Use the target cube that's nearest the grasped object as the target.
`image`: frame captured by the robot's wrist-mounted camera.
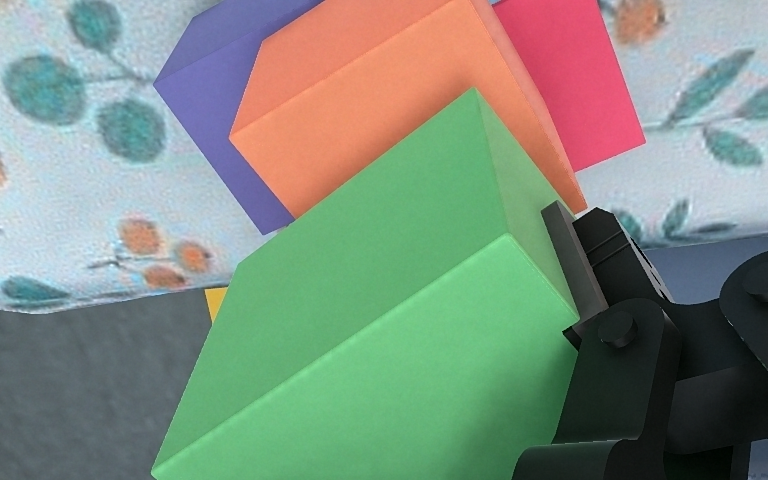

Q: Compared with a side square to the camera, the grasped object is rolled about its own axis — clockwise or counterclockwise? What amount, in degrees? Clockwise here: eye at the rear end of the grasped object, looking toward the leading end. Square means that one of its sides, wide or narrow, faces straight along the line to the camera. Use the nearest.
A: counterclockwise, 34°
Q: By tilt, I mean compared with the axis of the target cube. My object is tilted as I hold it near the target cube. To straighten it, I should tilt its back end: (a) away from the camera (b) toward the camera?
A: a
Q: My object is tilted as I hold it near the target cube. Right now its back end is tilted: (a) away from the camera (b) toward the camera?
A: b
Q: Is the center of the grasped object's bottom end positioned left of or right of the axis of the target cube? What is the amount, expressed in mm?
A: right, 4.6 mm
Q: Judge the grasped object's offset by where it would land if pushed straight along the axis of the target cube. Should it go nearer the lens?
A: Yes
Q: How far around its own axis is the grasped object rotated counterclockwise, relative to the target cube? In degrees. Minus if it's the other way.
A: 7
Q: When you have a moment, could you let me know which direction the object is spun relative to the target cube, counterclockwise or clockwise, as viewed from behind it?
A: Counterclockwise
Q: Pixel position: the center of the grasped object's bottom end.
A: (440, 284)
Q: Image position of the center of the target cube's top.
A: (413, 175)
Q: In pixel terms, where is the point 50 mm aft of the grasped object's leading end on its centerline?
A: (448, 420)
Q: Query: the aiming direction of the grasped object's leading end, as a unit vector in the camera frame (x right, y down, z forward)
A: [0.04, -0.46, 0.89]
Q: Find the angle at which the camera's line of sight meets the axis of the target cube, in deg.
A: 30°
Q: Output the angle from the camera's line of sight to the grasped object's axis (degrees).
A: 31°
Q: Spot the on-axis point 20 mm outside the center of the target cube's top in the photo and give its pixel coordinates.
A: (416, 216)
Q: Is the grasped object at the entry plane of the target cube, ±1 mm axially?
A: no
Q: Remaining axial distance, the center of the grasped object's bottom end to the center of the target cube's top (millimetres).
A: 30.0 mm
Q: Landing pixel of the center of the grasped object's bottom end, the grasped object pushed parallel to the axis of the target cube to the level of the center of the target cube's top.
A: (434, 217)
